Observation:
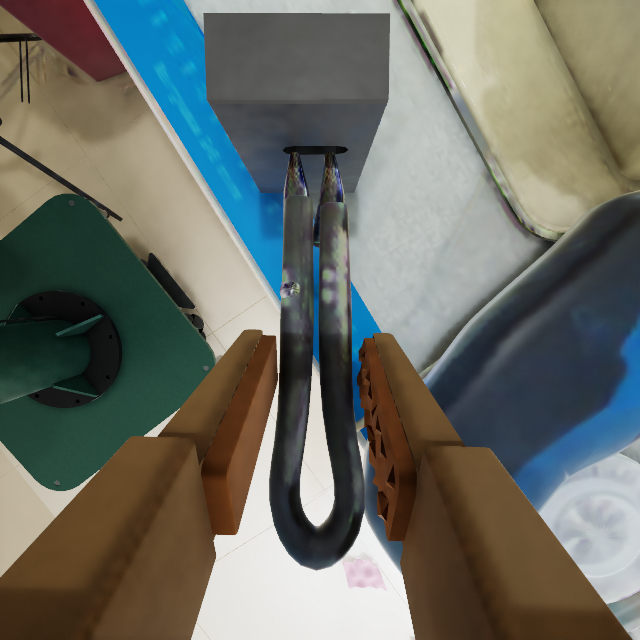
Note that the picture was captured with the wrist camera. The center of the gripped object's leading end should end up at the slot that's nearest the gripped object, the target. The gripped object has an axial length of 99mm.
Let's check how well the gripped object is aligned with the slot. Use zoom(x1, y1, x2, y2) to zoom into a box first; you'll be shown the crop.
zoom(190, 140, 420, 370)
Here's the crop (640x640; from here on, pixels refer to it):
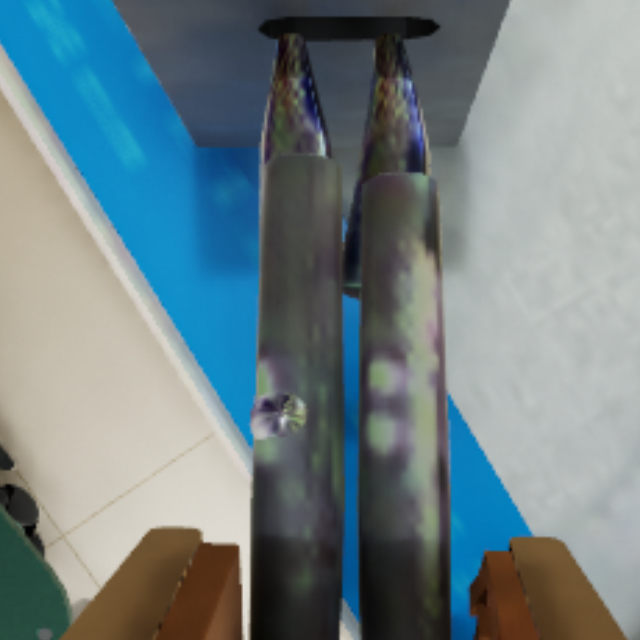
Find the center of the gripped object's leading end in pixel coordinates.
(340, 35)
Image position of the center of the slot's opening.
(348, 29)
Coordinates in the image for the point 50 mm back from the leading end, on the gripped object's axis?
(340, 519)
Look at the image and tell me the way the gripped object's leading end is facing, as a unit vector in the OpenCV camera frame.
[-0.01, -0.97, 0.23]
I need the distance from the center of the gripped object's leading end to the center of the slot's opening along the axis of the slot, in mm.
0.8 mm
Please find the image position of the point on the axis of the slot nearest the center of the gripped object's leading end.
(348, 37)
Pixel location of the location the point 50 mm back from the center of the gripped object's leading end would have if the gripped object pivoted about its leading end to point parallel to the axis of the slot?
(343, 527)
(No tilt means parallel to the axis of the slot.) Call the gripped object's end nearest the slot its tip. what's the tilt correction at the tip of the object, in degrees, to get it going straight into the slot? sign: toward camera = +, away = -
+19°
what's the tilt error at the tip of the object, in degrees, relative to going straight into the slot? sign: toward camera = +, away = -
-19°
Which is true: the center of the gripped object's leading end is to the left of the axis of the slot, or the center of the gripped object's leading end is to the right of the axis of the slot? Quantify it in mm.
Left, 0.8 mm
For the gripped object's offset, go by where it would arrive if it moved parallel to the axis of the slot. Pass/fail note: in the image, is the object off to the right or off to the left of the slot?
Off to the left
